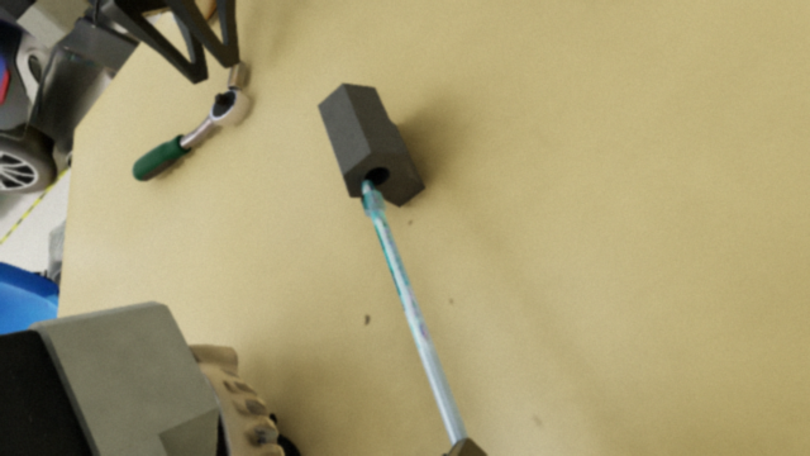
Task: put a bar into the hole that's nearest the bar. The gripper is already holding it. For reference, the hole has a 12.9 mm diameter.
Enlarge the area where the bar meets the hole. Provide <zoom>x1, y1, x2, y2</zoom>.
<zoom>290, 160, 420, 290</zoom>
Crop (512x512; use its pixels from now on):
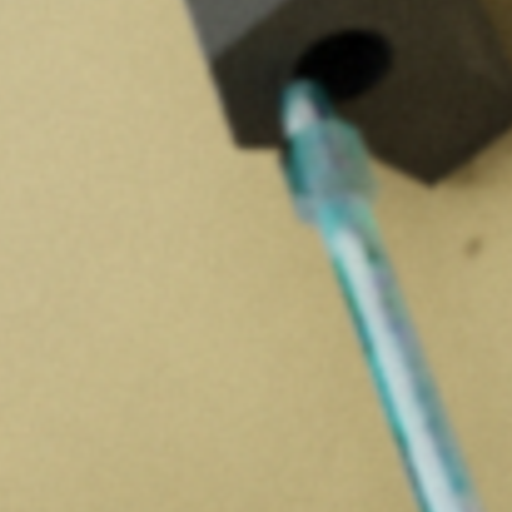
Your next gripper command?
Tilt the bar's rear end 5° to the far side, pivoting on its leading end. Shift the bar 6 mm right. Then guide it straight in.
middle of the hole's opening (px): (343, 66)
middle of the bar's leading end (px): (299, 94)
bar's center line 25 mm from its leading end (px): (354, 243)
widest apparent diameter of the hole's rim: 105 px
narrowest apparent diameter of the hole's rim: 66 px
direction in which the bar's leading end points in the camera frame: [-0.30, -0.73, 0.61]
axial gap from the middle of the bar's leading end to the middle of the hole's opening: 2 mm
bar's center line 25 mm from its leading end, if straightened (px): (361, 253)
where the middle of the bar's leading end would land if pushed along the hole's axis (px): (295, 83)
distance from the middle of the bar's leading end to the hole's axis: 6 mm
